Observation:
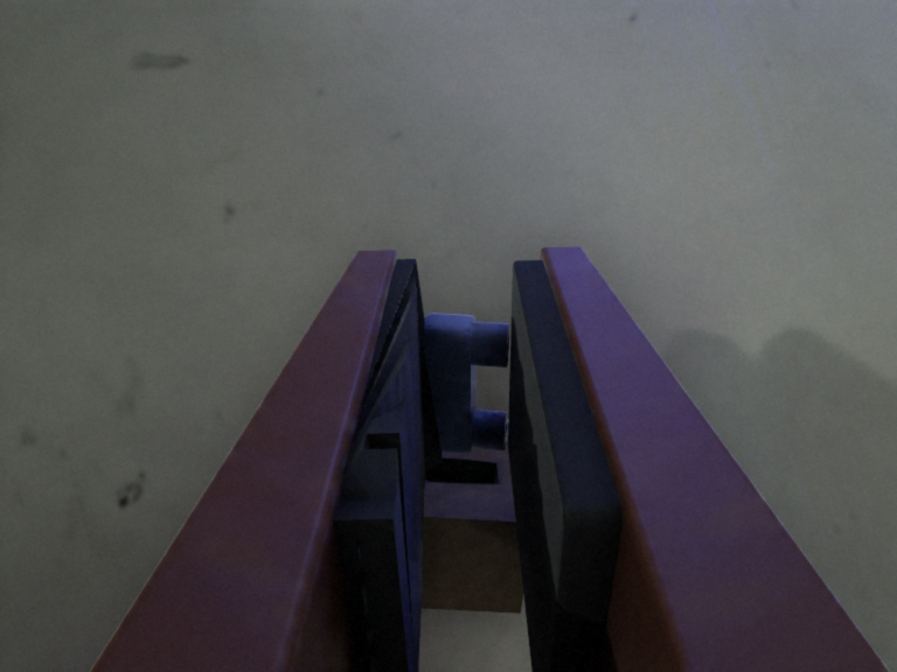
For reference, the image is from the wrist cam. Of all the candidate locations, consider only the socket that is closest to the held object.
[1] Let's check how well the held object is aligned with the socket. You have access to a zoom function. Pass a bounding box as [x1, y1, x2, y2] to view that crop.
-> [270, 220, 720, 670]
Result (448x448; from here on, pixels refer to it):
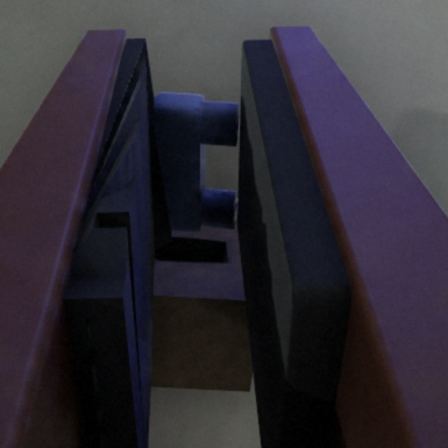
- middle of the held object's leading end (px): (196, 224)
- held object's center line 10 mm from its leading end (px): (195, 161)
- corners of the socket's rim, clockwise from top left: (154, 235), (225, 240), (229, 264), (153, 259)
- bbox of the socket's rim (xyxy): [153, 235, 229, 264]
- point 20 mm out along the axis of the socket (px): (204, 121)
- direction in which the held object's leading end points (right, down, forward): [0.03, 0.84, 0.54]
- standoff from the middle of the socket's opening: 9.0 mm
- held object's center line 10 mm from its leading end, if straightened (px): (204, 153)
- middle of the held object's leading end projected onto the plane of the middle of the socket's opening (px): (190, 283)

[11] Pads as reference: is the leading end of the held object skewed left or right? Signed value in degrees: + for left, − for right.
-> 0

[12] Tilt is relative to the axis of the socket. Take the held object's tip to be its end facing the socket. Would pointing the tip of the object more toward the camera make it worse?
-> No

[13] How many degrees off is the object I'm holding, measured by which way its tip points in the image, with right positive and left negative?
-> 5°

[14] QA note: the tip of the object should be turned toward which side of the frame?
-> Left

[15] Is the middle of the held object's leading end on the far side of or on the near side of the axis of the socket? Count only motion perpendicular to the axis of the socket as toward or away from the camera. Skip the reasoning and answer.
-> near side

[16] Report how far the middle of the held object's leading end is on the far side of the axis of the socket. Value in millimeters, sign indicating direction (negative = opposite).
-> -7.6

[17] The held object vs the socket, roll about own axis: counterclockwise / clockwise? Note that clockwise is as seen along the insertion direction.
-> clockwise

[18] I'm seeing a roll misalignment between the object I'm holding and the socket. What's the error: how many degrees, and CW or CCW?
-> 10° CW

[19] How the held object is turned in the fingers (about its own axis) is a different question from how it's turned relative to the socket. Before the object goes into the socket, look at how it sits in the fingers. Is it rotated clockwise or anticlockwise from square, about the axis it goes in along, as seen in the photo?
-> It's rotated clockwise from square.

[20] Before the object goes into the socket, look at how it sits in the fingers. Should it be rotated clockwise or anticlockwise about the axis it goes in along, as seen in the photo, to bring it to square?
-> It should be rotated anticlockwise.

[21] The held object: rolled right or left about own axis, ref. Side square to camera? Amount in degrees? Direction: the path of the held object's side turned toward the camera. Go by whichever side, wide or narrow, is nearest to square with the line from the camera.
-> left, 9 degrees
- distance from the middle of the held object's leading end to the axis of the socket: 7.6 mm
